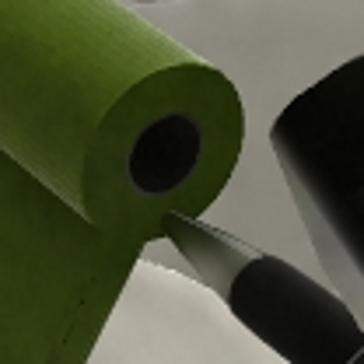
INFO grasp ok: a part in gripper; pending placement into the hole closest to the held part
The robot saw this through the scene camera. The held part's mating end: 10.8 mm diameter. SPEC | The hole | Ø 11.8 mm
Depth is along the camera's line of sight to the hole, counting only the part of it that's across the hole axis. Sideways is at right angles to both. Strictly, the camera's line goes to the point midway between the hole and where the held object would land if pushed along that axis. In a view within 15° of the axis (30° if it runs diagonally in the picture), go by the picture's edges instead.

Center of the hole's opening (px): (165, 154)
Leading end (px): (169, 219)
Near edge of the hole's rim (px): (141, 135)
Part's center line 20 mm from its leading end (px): (260, 289)
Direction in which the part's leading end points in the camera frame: [-0.60, -0.42, 0.69]
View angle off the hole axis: 45°
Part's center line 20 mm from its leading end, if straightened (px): (253, 287)
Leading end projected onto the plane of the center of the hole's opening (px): (162, 214)
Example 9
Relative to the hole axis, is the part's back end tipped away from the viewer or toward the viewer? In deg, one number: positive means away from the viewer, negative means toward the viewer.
+4
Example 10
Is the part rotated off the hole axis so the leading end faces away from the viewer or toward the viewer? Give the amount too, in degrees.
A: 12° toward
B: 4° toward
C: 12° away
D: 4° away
B
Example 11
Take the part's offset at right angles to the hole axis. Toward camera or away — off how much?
6.8 mm away from the camera.
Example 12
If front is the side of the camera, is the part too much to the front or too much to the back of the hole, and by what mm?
Too much to the back, 6.8 mm.
